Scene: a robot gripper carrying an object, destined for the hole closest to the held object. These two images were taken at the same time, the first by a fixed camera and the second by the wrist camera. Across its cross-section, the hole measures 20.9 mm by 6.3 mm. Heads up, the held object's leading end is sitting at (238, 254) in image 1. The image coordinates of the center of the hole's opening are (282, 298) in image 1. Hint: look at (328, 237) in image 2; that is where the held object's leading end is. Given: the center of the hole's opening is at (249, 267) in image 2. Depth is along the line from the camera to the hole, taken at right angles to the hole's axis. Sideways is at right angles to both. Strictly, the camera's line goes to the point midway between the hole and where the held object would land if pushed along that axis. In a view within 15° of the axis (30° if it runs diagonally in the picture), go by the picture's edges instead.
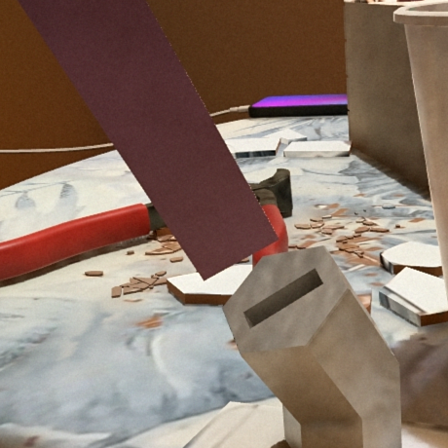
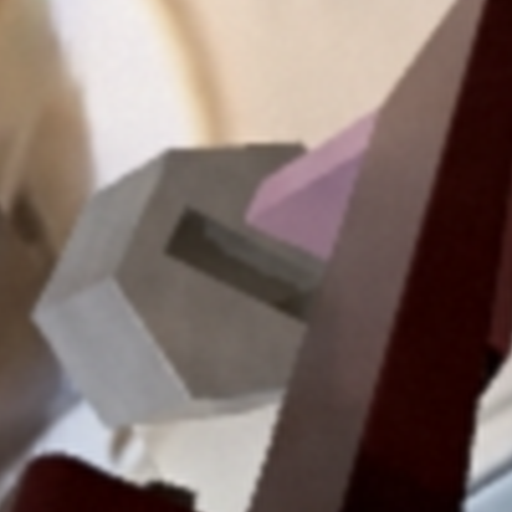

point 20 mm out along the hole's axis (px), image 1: (244, 247)
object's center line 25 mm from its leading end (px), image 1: (189, 173)
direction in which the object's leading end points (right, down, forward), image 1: [0.38, 0.68, 0.62]
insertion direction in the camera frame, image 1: [0.43, 0.61, 0.66]
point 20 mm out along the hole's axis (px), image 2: (309, 240)
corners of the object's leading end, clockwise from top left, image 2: (261, 182), (410, 252), (394, 292), (244, 222)
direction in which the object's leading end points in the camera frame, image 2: [-0.38, 0.33, 0.87]
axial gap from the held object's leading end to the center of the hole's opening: 2.03 cm
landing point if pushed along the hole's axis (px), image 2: (266, 264)
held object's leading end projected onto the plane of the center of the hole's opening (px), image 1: (277, 305)
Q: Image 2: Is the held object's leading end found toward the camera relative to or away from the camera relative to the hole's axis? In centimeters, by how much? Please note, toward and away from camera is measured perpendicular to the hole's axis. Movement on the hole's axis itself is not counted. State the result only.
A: away, 0.22 cm
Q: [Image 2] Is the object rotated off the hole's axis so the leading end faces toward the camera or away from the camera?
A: away
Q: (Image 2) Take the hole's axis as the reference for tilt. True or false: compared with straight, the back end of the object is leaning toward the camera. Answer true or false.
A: true
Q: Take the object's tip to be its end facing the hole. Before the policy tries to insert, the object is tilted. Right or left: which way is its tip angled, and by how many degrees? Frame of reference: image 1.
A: Left, 5 degrees
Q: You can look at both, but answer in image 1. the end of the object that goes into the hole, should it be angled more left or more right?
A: right
